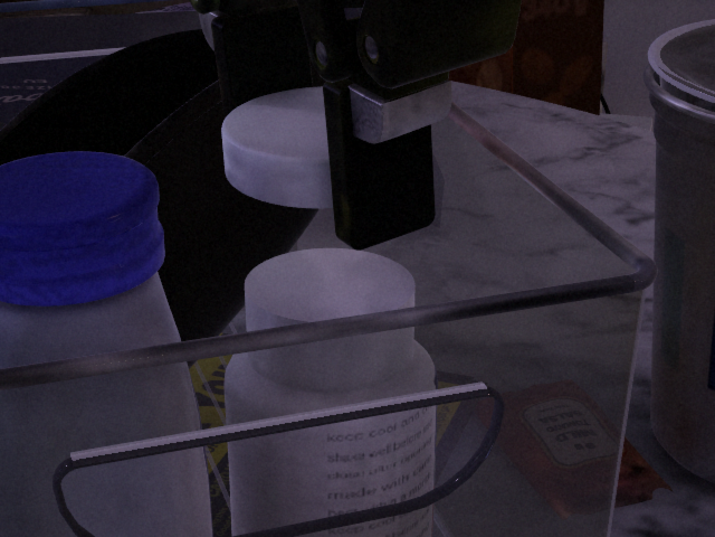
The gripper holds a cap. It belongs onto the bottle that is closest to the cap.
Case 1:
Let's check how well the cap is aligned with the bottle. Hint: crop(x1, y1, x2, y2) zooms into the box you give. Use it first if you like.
crop(180, 0, 530, 350)
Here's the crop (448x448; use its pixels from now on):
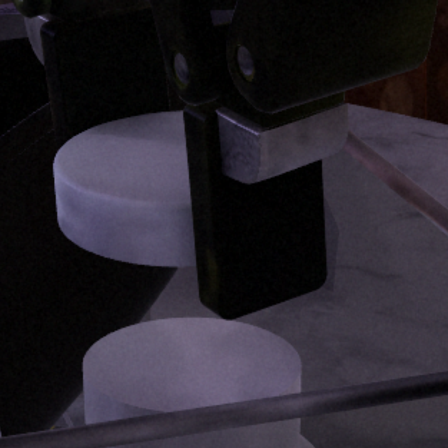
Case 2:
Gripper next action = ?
It's lined up and straight, so guide it straight on.
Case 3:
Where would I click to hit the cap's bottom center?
(188, 213)
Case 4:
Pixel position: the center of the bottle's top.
(192, 362)
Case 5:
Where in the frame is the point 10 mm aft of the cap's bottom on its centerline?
(187, 160)
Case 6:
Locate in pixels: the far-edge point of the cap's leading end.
(188, 166)
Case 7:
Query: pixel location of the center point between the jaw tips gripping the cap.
(189, 254)
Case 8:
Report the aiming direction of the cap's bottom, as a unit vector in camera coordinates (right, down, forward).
[0.02, 0.89, 0.46]
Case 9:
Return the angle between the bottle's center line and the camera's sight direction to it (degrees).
64
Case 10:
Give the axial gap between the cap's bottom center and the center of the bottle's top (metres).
0.0296
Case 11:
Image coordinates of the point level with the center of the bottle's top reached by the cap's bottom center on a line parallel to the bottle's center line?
(189, 362)
